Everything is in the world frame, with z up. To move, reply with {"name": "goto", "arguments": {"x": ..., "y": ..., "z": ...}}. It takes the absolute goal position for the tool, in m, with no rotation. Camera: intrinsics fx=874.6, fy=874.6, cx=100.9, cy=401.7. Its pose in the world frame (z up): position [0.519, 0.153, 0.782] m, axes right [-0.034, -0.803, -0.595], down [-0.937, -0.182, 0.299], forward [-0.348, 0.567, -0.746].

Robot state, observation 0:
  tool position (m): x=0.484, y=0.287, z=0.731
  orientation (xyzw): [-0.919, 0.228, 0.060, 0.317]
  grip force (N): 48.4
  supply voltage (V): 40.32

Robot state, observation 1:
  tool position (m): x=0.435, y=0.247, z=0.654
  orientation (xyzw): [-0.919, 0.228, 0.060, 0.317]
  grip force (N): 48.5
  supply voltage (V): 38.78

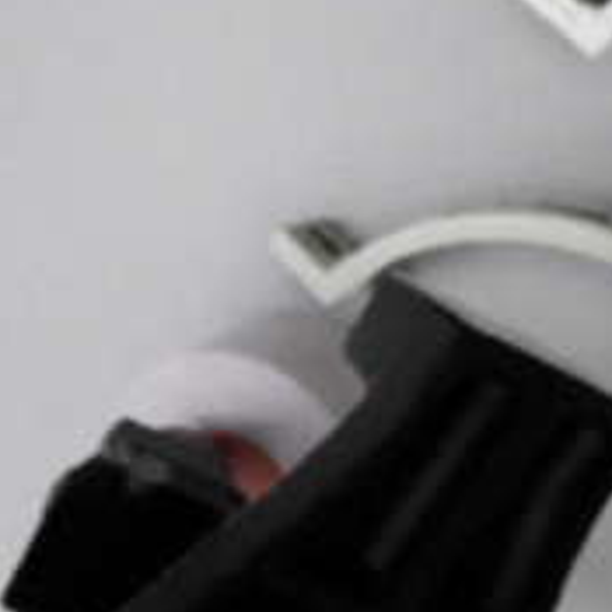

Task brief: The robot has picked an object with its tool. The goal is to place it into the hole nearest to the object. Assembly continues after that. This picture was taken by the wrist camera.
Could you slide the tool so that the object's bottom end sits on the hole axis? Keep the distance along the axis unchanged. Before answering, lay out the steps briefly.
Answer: Now at x=0.435, y=0.247, z=0.654
Move by x=-0.007, y=-0.007, z=0.000
x: 0.435 - 0.007 = 0.428
y: 0.247 - 0.007 = 0.240
z: 0.654 + 0.000 = 0.654
Answer: {"name": "goto", "arguments": {"x": 0.428, "y": 0.240, "z": 0.654}}
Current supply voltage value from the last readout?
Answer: 38.78 V
